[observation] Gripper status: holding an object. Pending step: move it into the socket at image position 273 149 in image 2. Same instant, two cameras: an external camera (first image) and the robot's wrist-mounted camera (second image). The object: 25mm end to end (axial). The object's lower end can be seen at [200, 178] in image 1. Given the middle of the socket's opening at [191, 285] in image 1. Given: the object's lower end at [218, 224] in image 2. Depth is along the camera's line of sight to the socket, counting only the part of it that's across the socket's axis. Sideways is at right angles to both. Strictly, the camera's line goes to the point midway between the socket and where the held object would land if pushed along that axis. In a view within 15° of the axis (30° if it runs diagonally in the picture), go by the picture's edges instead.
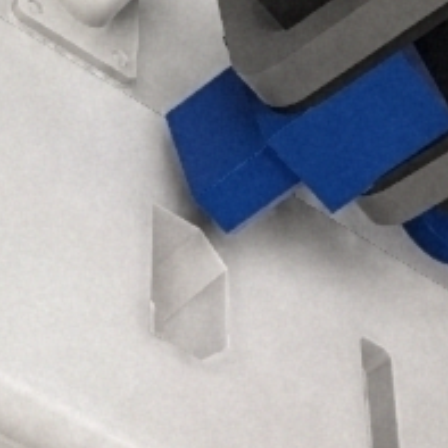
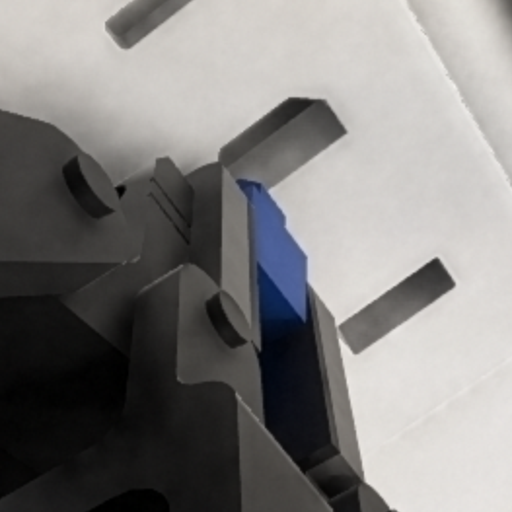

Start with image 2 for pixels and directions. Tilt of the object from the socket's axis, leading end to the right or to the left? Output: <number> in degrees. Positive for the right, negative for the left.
16
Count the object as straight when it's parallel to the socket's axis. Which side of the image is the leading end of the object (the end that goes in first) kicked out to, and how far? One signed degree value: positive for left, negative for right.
-16°
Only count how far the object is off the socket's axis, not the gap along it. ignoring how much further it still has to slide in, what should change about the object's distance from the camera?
make it closer
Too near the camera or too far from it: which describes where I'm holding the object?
Too far from it.
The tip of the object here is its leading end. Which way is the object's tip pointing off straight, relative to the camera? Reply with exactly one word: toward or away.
away
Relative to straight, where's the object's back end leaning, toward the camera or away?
It's leaning toward the camera.
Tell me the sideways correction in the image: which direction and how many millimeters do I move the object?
Right, 11 mm
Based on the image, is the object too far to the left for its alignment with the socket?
Yes
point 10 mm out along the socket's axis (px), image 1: [254, 232]
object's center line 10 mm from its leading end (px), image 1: [276, 123]
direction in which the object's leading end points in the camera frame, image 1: [-0.77, 0.56, 0.32]
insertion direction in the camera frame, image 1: [-0.58, 0.53, 0.62]
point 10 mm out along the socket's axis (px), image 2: [297, 185]
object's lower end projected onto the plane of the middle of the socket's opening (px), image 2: [211, 209]
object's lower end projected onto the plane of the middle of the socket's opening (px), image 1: [177, 199]
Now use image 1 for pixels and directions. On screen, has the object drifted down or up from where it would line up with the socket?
Up
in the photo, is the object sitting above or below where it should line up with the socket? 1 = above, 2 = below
1
